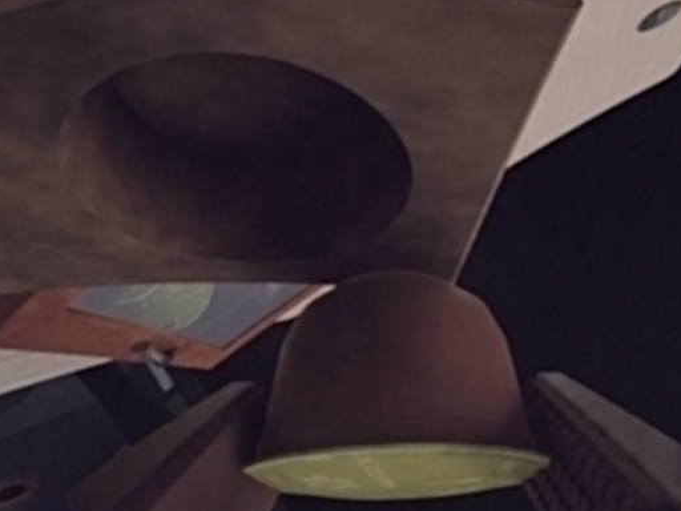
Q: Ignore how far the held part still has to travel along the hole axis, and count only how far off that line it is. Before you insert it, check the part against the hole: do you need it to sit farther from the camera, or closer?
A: Closer

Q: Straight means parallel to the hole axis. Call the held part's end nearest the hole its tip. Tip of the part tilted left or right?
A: Left

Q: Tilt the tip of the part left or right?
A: Right

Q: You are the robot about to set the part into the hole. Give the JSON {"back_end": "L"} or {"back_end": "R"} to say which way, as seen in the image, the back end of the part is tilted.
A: {"back_end": "R"}

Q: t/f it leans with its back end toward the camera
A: true

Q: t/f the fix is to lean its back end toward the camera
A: false

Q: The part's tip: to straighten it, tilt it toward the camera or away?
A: Toward, by 4°.

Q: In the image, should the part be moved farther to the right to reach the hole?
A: No

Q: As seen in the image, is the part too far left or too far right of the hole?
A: Too far right
